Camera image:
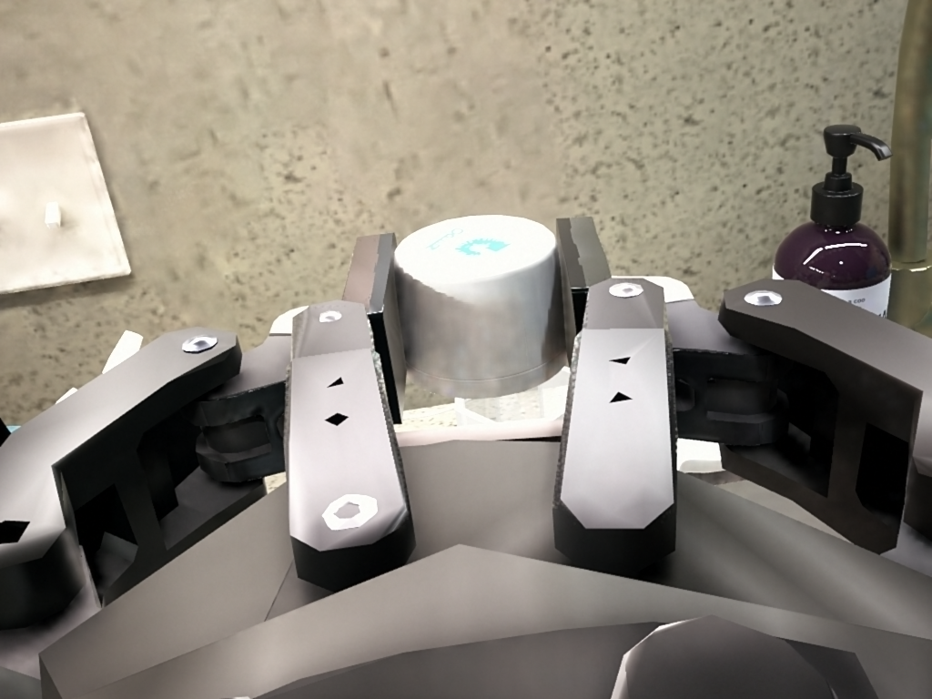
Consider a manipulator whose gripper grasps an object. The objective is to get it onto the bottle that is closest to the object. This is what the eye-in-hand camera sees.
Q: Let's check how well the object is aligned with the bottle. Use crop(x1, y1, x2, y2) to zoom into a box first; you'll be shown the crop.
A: crop(290, 110, 640, 460)
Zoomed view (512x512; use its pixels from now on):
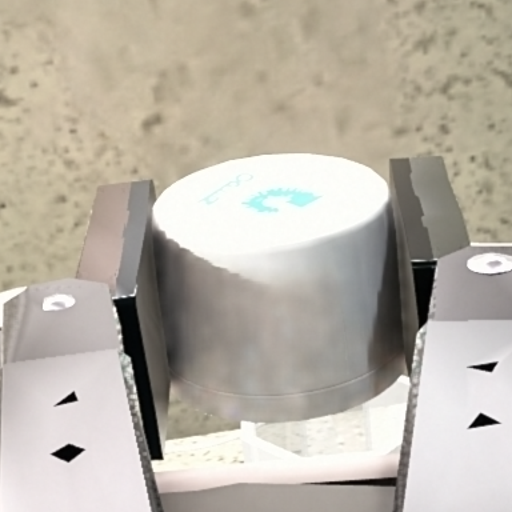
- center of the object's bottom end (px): [286, 359]
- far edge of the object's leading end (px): [282, 303]
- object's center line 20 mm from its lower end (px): [271, 219]
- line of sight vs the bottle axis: 59°
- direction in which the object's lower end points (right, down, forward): [0.10, 0.87, 0.48]
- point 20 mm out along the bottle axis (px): [322, 277]
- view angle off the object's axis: 61°
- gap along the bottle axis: 9.7 mm
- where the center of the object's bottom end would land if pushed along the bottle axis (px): [292, 422]
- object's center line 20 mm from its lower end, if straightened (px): [271, 218]

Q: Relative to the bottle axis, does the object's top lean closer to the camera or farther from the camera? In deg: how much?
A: closer, 1°

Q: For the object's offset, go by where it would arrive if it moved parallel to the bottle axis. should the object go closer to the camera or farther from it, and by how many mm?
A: farther from the camera, 2.0 mm

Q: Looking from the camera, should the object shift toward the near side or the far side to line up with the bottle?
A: Far side
